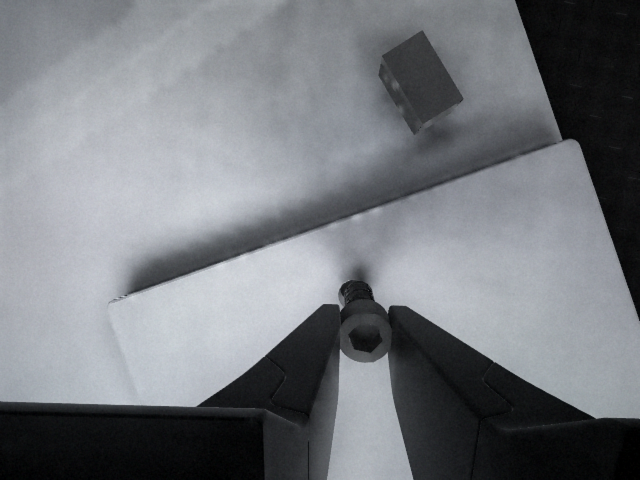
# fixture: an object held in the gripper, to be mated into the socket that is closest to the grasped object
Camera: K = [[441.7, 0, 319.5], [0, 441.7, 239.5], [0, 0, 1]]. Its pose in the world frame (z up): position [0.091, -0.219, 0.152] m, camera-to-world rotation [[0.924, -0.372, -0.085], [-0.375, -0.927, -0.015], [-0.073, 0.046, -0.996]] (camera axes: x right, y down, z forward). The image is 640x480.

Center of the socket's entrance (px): (353, 295)
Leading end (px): (358, 293)
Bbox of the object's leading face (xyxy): [343, 280, 372, 307]
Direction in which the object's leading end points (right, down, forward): [0.03, -0.23, 0.97]
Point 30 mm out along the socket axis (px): (354, 317)
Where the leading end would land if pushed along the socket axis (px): (357, 291)

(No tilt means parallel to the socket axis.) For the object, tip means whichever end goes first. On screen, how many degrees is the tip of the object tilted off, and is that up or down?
11°, up

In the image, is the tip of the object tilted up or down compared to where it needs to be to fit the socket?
up

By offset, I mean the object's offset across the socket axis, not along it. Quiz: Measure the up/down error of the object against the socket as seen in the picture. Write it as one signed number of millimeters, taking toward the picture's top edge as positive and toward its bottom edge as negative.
+1.1 mm

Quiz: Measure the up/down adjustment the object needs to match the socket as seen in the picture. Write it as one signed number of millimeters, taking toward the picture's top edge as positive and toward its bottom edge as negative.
-1.1 mm

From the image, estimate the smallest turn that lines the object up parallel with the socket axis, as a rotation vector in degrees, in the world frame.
[-11, 2, 0]

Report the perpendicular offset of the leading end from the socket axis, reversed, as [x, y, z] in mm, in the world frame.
[-1.6, -0.6, 0.0]

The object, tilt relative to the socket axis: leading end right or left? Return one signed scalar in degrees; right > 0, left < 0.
-3

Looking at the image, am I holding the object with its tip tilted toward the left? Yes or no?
Yes

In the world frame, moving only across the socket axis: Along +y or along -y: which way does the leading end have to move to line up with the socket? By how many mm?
-y, 0.6 mm
